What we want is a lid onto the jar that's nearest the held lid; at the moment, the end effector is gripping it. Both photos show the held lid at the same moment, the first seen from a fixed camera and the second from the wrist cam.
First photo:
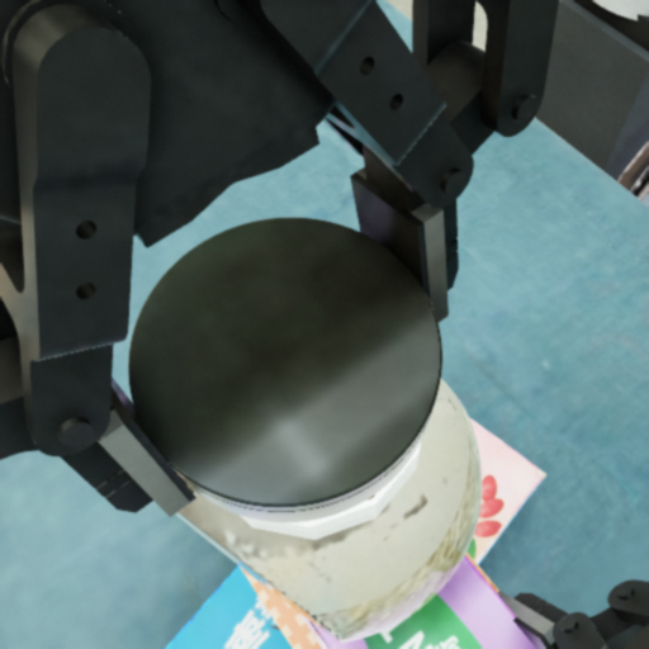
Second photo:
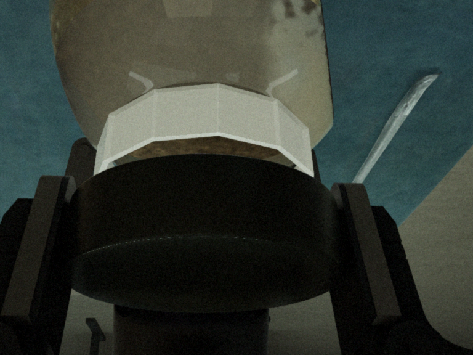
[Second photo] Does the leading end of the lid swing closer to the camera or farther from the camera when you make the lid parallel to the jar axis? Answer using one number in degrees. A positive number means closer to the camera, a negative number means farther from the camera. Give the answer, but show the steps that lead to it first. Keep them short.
If it were straight, the lid would be seen about 64° from end-on
It's seen about 68° from end-on
Its tail end leans 68 - 64 = 4° farther from the camera, so its leading end points closer to the camera
Answer: -4

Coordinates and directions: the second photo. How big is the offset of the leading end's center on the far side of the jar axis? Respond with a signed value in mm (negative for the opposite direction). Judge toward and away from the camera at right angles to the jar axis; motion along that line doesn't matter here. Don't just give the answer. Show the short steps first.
The second photo: leading end at (205, 216), jar at (205, 197)
The first photo: leading end at (290, 376), jar at (303, 400)
Let g be the gap along the axis, d the offset away from the second photo's camera, and s the offset to the right in the second photo
s ≈ 0.0 mm
In the second photo it looks 5.0 mm out along the axis: 0.88 g + 0.47 d = 5.0
In the first photo it looks 6.0 mm out along the axis: 0.39 g - 0.82 d + 0.41 s = 6.0
Solving: g = 7.6 mm, d = -3.7 mm
Answer: -3.7
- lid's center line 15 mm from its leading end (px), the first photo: (285, 350)
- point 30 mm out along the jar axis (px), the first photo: (290, 342)
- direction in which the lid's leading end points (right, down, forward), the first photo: [0.03, 0.43, 0.90]
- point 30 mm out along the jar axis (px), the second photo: (205, 309)
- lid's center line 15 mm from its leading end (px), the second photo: (204, 275)
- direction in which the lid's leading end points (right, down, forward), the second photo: [-0.02, -0.89, 0.45]
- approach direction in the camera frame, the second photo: [-0.03, -0.86, 0.51]
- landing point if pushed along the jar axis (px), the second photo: (205, 190)
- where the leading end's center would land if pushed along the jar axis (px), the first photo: (294, 390)
